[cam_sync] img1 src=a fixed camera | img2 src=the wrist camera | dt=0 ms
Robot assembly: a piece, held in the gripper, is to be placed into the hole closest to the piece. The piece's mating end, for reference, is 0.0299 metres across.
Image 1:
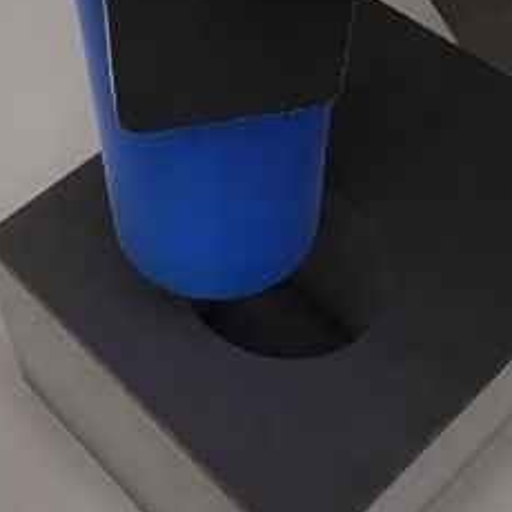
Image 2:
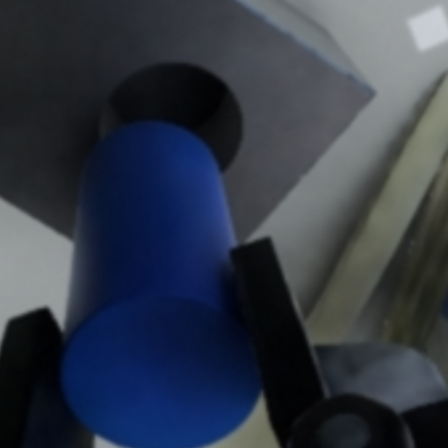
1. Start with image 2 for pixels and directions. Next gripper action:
Shift the piece 5.1 mm right and 10.6 mm towards the camera. Then guide it straight in.
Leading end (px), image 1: (214, 213)
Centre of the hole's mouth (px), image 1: (283, 264)
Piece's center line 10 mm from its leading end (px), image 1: (213, 171)
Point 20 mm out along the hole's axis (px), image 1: (292, 179)
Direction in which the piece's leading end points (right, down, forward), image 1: [0.10, 0.63, 0.77]
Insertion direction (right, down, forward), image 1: [0.07, 0.63, 0.77]
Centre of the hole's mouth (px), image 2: (171, 130)
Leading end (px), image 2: (150, 183)
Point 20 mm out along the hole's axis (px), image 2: (175, 172)
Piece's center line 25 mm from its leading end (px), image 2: (153, 248)
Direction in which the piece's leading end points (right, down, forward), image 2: [0.06, -0.39, 0.92]
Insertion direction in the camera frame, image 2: [0.07, -0.37, 0.93]
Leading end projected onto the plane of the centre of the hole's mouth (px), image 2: (150, 176)
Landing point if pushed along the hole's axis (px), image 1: (214, 228)

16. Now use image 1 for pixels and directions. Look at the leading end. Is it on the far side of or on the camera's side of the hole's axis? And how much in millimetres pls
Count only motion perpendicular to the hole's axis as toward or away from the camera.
5.7 mm to the far side

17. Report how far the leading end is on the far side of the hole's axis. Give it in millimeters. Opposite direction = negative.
5.7

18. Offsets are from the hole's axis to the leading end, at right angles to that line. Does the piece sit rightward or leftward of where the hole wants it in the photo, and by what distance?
Leftward, 10.3 mm
